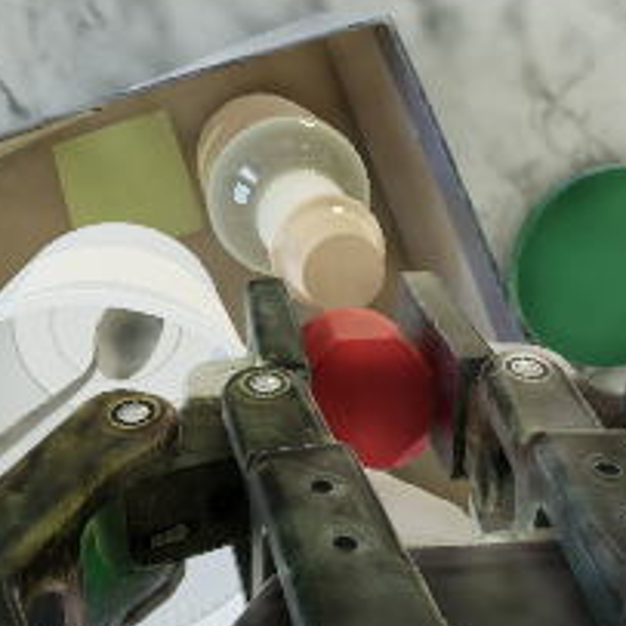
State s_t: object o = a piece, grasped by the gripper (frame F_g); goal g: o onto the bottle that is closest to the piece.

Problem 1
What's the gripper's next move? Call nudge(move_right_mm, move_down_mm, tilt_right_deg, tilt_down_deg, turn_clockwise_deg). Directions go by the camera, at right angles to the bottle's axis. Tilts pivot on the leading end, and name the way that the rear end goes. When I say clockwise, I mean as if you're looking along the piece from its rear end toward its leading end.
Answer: nudge(4.7, -10.0, 0, -1, 0)

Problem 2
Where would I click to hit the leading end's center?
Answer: (347, 369)

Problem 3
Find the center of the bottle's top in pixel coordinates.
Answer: (343, 273)

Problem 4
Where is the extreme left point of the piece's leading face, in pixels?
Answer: (281, 371)

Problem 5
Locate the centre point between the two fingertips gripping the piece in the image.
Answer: (336, 321)

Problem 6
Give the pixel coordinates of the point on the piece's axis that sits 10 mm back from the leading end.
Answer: (358, 392)

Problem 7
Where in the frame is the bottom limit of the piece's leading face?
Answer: (345, 430)

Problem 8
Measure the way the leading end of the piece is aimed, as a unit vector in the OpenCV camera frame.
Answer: [-0.06, -0.23, 0.97]

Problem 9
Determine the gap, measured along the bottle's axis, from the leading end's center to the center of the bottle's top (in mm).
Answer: 28.6

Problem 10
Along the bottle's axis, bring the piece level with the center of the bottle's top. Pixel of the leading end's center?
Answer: (320, 319)

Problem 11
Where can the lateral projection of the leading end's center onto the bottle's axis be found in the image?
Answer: (375, 316)

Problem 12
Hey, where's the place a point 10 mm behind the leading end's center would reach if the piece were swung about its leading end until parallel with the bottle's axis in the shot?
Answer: (359, 391)
